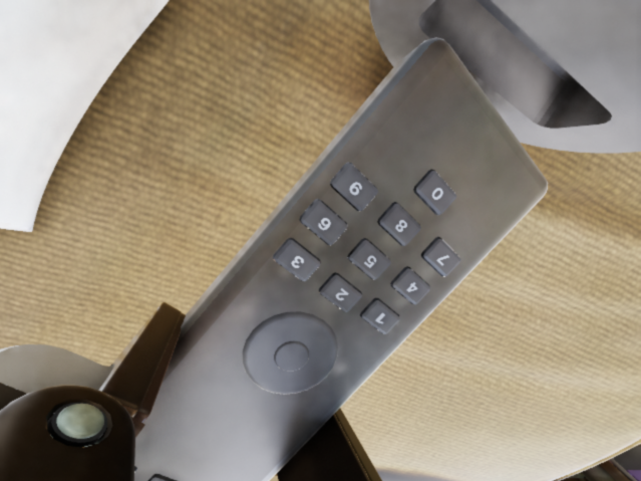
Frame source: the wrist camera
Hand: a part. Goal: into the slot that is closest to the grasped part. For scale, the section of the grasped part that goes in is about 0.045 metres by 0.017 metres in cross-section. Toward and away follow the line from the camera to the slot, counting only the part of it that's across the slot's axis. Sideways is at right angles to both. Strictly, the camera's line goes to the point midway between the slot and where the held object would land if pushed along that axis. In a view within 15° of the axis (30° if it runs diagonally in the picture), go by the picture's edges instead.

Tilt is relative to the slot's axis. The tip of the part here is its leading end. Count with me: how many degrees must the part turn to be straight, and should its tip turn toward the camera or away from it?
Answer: 9 degrees, toward the camera.
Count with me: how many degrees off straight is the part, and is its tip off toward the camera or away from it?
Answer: 9 degrees, away from the camera.
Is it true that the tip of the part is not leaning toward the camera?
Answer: Yes
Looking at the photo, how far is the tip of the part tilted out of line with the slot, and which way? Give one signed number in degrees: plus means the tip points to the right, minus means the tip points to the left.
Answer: 10°
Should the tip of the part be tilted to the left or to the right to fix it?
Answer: The tip should be tilted to the left.
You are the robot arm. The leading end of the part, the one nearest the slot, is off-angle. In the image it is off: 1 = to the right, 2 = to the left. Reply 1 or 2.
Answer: 1
